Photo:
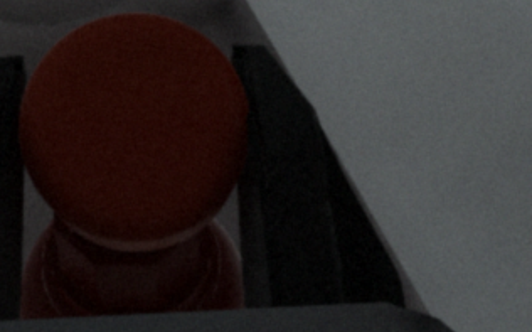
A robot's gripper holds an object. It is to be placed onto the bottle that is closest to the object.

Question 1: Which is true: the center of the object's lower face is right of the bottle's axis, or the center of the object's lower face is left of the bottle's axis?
right

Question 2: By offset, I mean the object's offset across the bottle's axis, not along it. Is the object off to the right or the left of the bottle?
It's off to the right.

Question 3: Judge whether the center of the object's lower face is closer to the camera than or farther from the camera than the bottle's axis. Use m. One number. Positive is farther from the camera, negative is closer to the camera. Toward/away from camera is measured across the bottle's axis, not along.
-0.0030

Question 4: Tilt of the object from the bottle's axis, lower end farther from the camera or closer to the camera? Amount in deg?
24 degrees farther

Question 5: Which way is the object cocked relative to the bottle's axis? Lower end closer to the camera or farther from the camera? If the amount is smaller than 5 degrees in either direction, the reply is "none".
farther

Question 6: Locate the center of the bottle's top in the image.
(127, 198)

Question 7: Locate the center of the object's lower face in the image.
(137, 146)

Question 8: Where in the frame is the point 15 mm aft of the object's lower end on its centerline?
(134, 127)

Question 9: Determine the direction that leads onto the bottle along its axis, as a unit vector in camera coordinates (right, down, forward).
[0.03, 0.63, 0.78]

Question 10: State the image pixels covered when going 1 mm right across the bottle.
6.2

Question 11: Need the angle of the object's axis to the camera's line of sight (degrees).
9

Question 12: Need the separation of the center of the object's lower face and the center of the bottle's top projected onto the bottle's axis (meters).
0.0197

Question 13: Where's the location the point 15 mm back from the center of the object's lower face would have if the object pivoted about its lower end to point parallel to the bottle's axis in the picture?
(133, 85)

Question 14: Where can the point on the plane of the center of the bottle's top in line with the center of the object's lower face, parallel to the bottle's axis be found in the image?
(141, 213)
